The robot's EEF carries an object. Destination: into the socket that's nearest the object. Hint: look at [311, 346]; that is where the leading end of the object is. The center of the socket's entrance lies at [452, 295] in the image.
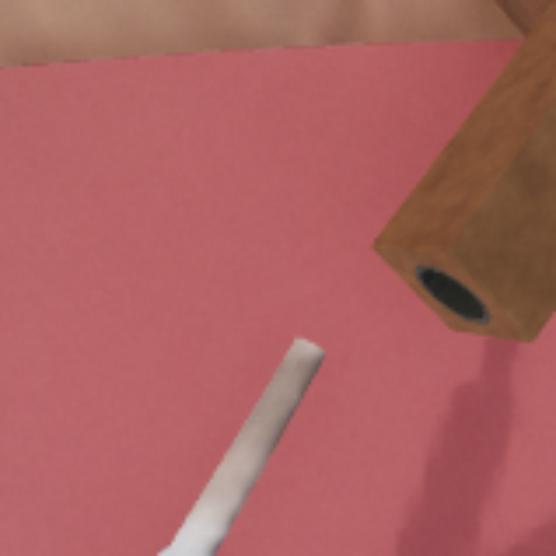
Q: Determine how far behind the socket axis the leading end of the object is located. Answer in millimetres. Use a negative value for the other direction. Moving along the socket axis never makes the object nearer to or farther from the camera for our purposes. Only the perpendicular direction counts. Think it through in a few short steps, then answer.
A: Leading end at [311, 346], socket at [452, 295]
Gap along the axis ≈ 15.4 mm
Pushed straight in, it lands at [387, 246]
Its miss has a component of 0.1 px toward the viewer
Scale that way ≈ 2.7 px/mm
Offset = 0.1 / 2.7 = 0.0 mm
=> 0.0

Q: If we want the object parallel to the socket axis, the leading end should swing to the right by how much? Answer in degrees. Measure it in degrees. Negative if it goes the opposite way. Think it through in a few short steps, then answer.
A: Leading end at [311, 346]
20 mm back along its center line: [224, 496]
If it were straight, that would be at [205, 482]
The difference has a component of 23.4 px to the right
At about 8.79 px/mm, that's 23.4 / 8.79 = 2.7 mm
Its rear end leans asin(2.7 / 20) = 8° that way, so its leading end points to the left
=> +8

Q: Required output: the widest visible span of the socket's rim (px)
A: 76

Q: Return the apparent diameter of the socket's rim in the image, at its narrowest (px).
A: 25

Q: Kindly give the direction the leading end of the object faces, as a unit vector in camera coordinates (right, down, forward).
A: [0.50, -0.84, 0.19]

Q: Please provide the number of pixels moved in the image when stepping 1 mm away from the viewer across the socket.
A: 2.7

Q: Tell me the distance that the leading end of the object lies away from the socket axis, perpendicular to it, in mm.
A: 9.7
